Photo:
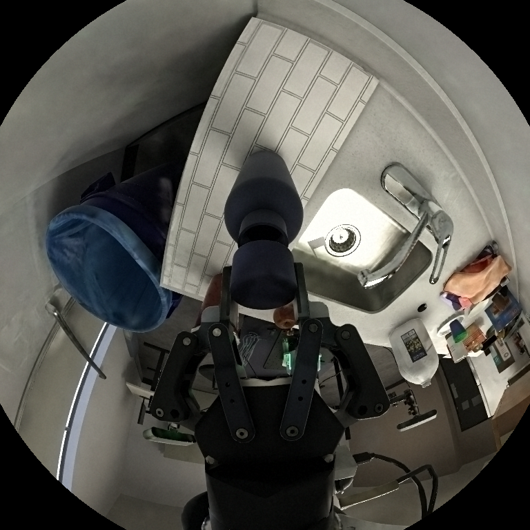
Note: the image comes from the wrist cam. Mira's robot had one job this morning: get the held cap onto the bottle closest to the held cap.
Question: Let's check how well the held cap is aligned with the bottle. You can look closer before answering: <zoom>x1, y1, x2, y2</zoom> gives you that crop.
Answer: <zoom>200, 190, 320, 310</zoom>
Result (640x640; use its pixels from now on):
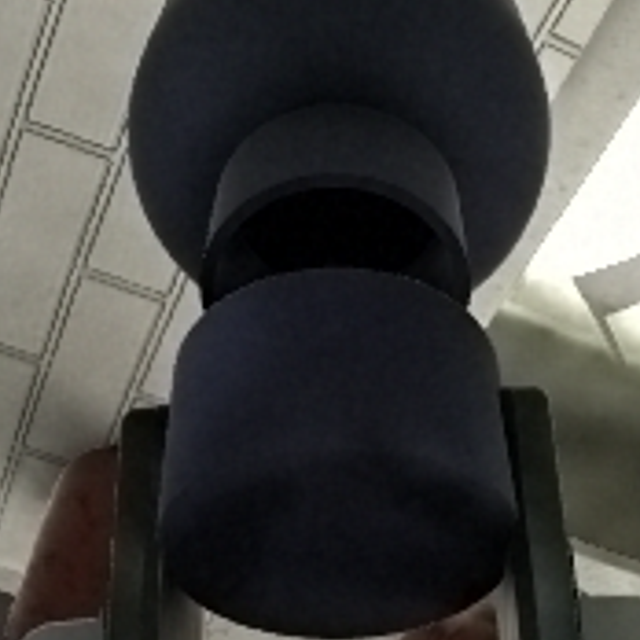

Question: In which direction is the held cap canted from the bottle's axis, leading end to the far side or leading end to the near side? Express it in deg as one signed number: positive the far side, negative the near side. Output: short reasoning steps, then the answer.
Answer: If it were straight, the held cap would be seen about 39° from end-on
It's seen about 49° from end-on
Its back end leans 49 - 39 = 10° to the far side, so its leading end points to the near side
Final answer: -10

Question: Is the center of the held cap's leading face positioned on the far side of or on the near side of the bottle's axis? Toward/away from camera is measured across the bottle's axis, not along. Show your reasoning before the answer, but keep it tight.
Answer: Leading end at [336, 381], bottle at [335, 293]
Gap along the axis ≈ 10.1 mm
Pushed straight on, it lands at [337, 335]
Its miss has a component of 41.6 px to the far side
Scale that way ≈ 6.0 px/mm
Offset = 41.6 / 6.0 = 6.9 mm
Final answer: Far side

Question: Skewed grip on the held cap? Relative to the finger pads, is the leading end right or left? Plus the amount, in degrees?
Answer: 0 deg

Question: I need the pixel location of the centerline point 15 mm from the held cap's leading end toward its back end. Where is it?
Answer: [337, 474]

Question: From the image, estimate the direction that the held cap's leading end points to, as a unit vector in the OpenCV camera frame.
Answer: [-0.02, -0.77, 0.64]

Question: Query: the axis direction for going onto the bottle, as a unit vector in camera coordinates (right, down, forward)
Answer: [0.01, -0.64, 0.77]

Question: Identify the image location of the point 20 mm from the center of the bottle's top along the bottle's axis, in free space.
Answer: [333, 387]

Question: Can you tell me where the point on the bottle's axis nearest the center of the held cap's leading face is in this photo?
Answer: [334, 338]
